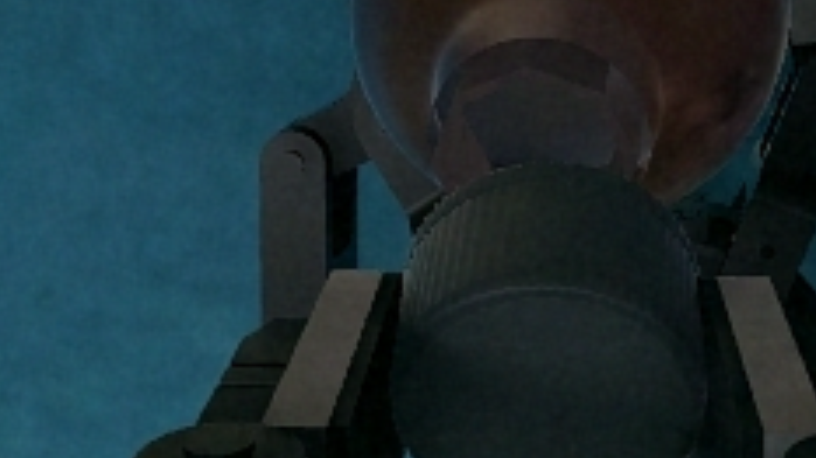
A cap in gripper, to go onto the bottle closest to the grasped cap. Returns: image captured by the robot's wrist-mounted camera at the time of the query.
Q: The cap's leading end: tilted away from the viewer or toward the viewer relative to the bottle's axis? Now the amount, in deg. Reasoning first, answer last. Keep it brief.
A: Leading end at [551, 282]
10 mm back along its center line: [549, 346]
If it were straight, that would be at [542, 336]
The difference has a component of 9.0 px away from the viewer
At about 8.92 px/mm, that's 9.0 / 8.92 = 1.0 mm
Its rear end leans asin(1.0 / 10) = 6° that way, so its leading end points toward the viewer
=> 6° toward
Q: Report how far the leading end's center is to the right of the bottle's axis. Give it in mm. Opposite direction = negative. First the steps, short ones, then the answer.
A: Leading end at [551, 282], bottle at [534, 162]
Gap along the axis ≈ 25.6 mm
Pushed straight on, it lands at [571, 169]
Its miss has a component of 36.9 px to the right
Scale that way ≈ 8.56 px/mm
Offset = 36.9 / 8.56 = 4.3 mm
=> 4.3
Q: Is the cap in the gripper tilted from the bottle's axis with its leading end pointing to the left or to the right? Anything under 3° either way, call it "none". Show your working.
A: Leading end at [551, 282]
10 mm back along its center line: [549, 346]
If it were straight, that would be at [542, 336]
The difference has a component of 8.6 px to the right
At about 10.44 px/mm, that's 8.6 / 10.44 = 0.8 mm
Its rear end leans asin(0.8 / 10) = 5° that way, so its leading end points to the left
=> left
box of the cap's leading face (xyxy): [405, 158, 698, 396]
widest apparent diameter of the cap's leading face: 294 px
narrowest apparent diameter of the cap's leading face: 236 px
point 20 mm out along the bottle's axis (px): [516, 247]
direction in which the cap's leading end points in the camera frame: [0.02, -0.46, 0.89]
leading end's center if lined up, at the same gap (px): [510, 274]
